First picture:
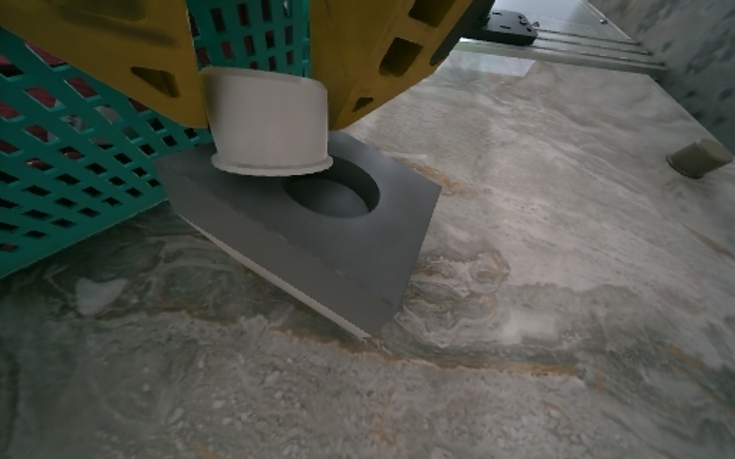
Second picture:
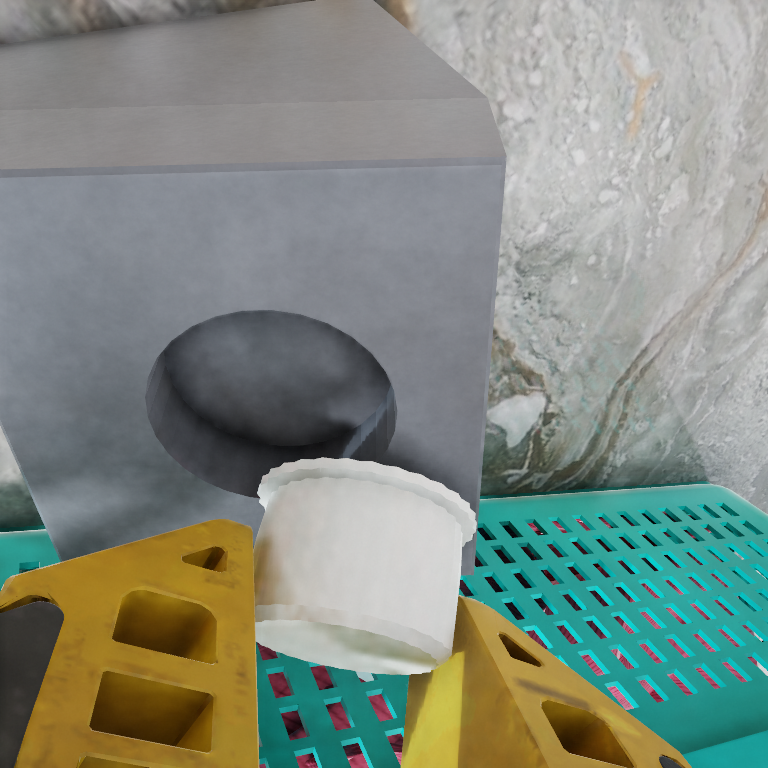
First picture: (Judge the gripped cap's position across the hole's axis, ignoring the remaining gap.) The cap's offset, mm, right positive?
-18 mm

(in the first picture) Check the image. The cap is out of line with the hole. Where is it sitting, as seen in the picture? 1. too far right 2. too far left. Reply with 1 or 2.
2

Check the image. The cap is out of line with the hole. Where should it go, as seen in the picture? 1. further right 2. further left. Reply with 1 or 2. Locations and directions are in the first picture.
1

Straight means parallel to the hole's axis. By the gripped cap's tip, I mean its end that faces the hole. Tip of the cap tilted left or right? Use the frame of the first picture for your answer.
Right

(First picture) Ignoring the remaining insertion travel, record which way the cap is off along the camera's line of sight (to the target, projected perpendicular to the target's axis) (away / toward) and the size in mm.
Toward, 5 mm

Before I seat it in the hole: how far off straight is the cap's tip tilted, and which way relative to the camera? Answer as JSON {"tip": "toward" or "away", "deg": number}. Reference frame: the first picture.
{"tip": "toward", "deg": 19}
